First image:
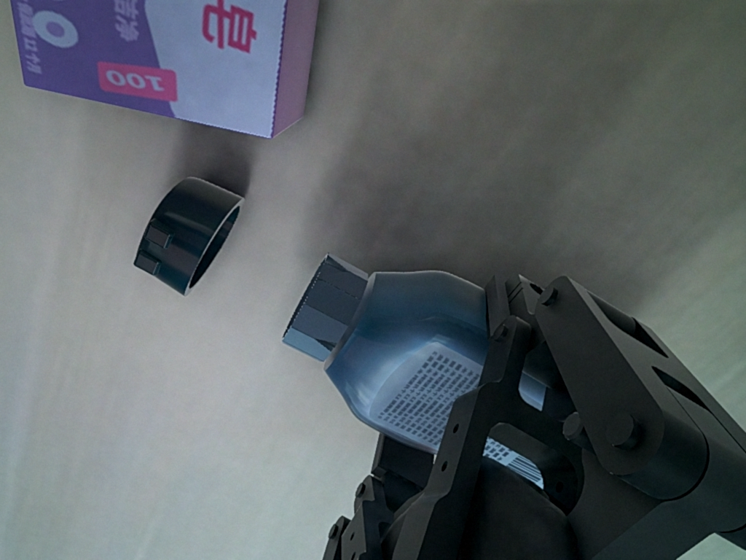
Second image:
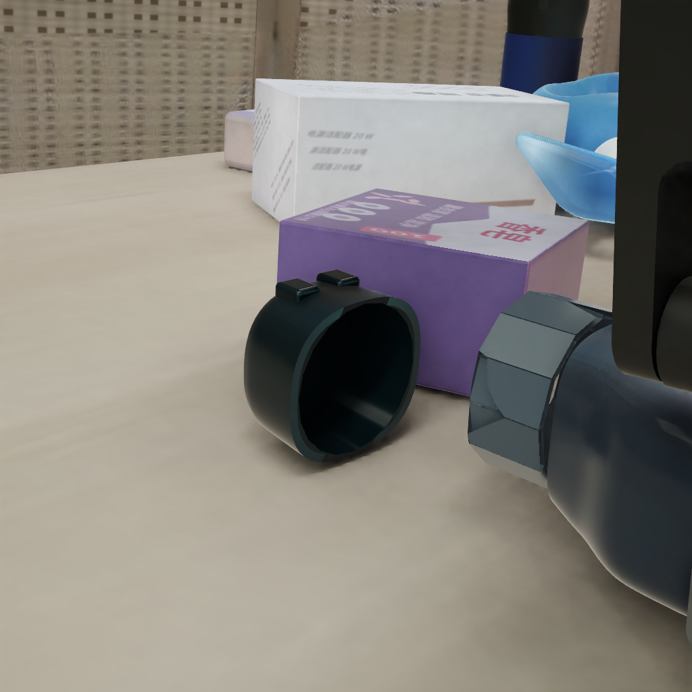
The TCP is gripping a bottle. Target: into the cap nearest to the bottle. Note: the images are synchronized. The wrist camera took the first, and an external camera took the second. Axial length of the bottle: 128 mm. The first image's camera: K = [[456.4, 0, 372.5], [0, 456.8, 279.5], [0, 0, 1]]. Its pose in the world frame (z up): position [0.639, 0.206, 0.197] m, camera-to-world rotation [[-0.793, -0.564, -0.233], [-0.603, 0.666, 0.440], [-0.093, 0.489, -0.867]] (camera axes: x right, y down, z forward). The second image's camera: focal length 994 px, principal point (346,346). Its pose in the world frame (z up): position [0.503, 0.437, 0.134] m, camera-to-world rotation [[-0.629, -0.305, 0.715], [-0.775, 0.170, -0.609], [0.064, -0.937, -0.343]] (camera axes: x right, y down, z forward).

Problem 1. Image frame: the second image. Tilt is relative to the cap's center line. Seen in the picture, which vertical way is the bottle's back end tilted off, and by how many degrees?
Up, 3°

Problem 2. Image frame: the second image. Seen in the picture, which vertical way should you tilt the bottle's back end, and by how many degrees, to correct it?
Down, 3°

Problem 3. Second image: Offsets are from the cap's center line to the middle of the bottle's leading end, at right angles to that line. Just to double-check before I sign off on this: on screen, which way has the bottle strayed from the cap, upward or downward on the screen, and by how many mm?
Upward, 13 mm

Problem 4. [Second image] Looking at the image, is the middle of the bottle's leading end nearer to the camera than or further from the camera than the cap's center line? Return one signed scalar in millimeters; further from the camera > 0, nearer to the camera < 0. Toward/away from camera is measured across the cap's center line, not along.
1

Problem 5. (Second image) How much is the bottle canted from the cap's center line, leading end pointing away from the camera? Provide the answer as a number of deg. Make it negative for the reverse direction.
-1
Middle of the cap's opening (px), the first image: (215,246)
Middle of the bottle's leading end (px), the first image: (303,296)
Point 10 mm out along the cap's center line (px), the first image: (240,260)
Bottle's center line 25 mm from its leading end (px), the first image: (365,329)
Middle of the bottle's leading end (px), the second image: (518,377)
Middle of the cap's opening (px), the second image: (359,379)
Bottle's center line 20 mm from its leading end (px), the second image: (610,408)
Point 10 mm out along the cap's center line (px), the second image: (392,395)
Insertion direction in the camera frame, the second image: [-0.69, -0.30, 0.65]
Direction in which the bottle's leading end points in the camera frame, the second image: [-0.73, -0.26, 0.63]
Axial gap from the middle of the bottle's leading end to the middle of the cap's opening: 35 mm
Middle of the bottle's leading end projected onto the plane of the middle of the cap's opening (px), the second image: (386,325)
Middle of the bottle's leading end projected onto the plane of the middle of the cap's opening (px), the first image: (210,244)

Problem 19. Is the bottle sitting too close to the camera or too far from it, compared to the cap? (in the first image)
Too close

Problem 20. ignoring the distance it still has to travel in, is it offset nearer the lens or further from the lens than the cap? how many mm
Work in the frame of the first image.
nearer the lens, 13 mm
